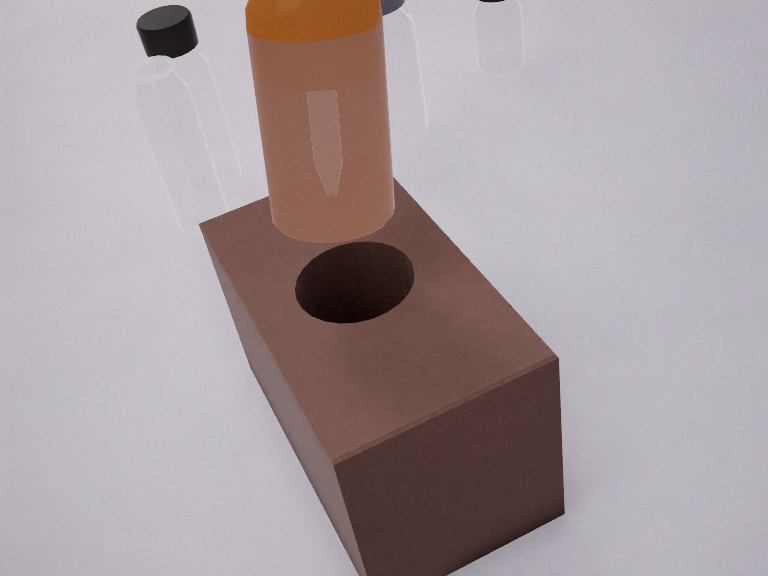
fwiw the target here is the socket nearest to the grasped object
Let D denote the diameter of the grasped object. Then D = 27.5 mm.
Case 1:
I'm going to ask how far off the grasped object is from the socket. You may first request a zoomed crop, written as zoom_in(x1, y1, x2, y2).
zoom_in(160, 0, 610, 450)
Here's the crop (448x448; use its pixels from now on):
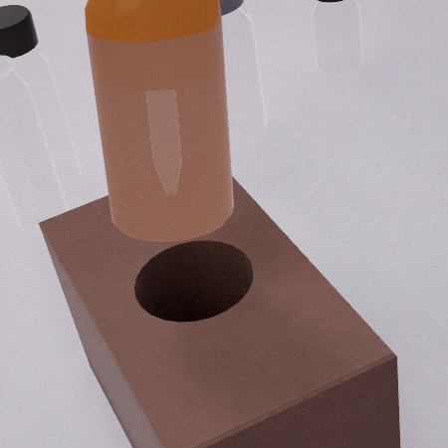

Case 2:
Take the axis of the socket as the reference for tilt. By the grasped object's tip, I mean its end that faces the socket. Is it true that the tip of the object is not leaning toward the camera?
No

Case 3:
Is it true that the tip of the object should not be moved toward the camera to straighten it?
Yes

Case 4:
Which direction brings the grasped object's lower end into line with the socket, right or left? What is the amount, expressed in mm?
Right, 1.3 mm

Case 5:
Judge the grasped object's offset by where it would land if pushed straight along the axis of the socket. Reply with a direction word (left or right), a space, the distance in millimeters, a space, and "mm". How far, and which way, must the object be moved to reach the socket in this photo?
right 1.3 mm

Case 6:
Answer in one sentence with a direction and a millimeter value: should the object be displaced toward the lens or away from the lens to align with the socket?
It should be displaced 1.1 mm toward the lens.

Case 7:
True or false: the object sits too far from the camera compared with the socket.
True

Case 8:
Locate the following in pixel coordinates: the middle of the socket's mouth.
(193, 279)

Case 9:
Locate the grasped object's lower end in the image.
(173, 216)

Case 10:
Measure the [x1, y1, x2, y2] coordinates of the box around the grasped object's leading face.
[111, 190, 234, 244]

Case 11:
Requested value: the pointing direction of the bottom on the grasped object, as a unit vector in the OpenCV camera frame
[0.06, 0.87, 0.50]

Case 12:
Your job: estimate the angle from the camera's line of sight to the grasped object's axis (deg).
64.8 deg

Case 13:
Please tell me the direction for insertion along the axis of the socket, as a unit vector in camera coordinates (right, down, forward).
[0.15, 0.73, 0.66]

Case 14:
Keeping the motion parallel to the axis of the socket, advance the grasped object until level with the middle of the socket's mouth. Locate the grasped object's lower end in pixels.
(187, 277)
